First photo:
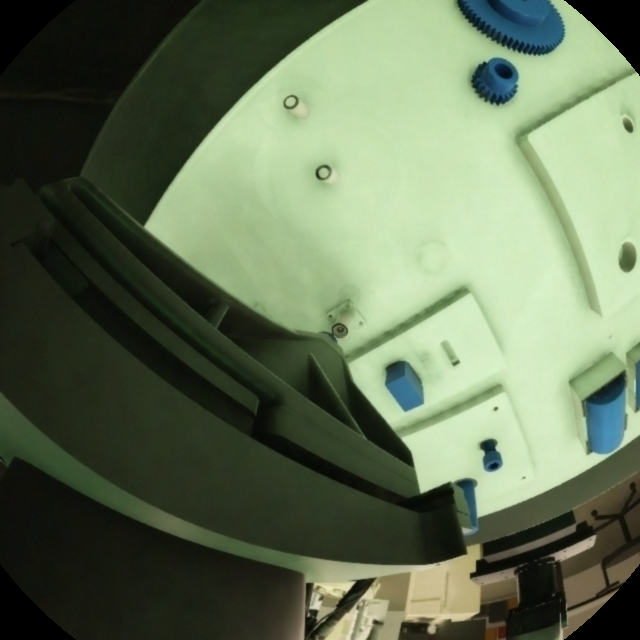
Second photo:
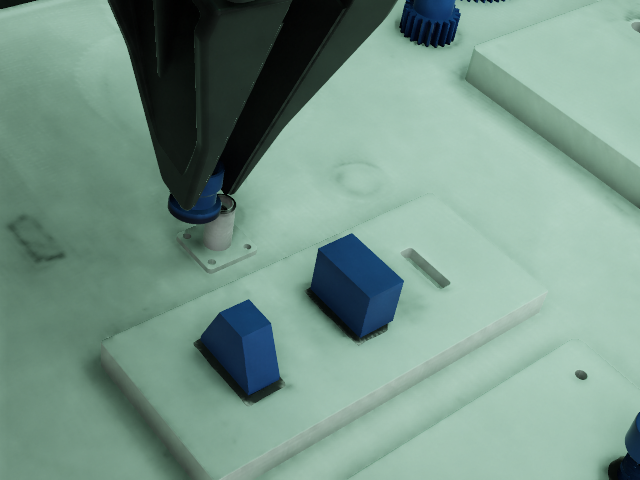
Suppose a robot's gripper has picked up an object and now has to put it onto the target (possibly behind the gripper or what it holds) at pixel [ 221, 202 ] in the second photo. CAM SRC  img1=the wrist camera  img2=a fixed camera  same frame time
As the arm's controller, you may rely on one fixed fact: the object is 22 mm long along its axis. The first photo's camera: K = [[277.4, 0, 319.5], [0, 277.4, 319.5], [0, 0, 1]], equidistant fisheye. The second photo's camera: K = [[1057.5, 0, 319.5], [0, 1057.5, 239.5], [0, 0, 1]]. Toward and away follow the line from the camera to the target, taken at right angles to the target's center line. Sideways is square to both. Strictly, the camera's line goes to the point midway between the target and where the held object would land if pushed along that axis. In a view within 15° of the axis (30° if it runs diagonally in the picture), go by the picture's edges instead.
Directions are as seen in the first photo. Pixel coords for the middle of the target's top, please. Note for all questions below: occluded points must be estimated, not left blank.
(339, 331)

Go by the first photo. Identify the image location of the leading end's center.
(324, 344)

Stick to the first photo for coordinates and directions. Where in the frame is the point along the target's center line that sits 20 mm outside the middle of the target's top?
(329, 349)

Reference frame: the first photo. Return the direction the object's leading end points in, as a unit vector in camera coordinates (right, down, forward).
[0.24, -0.28, 0.93]

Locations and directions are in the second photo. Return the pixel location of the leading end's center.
(193, 209)

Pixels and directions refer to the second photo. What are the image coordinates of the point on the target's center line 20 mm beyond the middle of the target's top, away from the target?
(227, 146)

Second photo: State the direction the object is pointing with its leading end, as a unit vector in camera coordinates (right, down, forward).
[-0.18, 0.80, 0.58]

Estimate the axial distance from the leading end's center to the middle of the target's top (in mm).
3

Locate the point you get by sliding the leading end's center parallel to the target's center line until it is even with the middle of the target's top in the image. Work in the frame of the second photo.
(193, 217)

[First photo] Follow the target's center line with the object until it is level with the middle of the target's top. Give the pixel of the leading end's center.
(325, 341)

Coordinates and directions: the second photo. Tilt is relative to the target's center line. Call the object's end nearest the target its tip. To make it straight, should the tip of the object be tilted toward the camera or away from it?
The tip should be tilted 6° away from the camera.

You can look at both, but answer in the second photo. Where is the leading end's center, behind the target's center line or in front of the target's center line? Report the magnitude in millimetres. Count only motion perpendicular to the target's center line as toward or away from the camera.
7 mm in front

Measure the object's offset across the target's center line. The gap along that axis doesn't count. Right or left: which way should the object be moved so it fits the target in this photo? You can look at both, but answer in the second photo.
right

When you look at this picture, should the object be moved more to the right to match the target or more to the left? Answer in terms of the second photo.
right

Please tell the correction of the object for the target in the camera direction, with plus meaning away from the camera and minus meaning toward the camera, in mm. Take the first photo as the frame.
-10 mm
